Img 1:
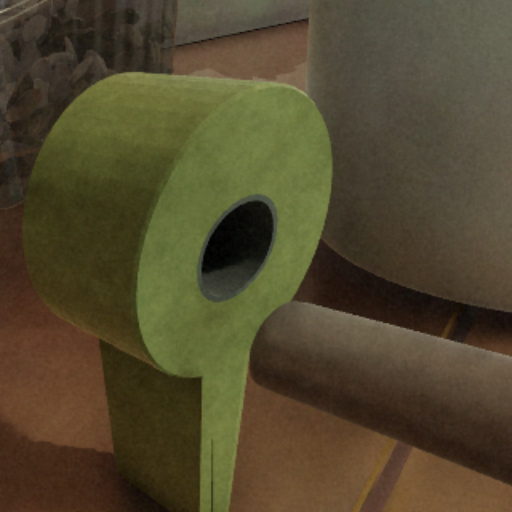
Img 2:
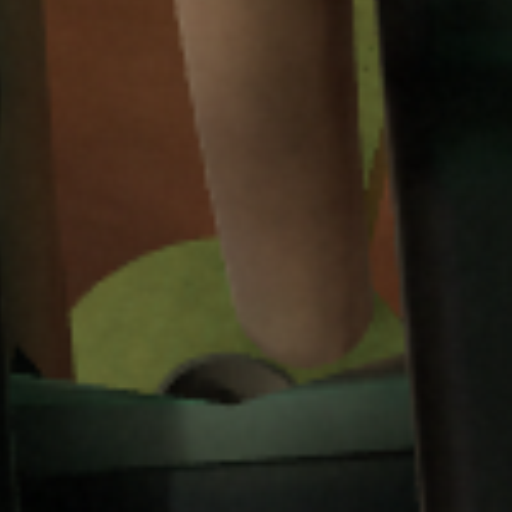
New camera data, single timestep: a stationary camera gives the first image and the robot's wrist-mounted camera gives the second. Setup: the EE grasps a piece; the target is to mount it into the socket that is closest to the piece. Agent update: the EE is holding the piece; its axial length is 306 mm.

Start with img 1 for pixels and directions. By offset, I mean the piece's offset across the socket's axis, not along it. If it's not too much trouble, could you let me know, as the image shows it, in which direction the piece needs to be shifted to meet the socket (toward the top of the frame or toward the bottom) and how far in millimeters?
Toward the top of the frame, 9 mm
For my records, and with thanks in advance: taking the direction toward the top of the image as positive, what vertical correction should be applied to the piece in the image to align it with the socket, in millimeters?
+9 mm
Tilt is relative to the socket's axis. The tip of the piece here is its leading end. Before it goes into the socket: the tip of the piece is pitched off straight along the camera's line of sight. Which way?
Toward the lens
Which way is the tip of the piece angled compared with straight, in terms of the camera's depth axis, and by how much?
Toward the camera, 2°
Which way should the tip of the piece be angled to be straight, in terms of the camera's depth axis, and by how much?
Away from the camera, 2°
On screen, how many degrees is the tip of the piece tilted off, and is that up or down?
3°, down
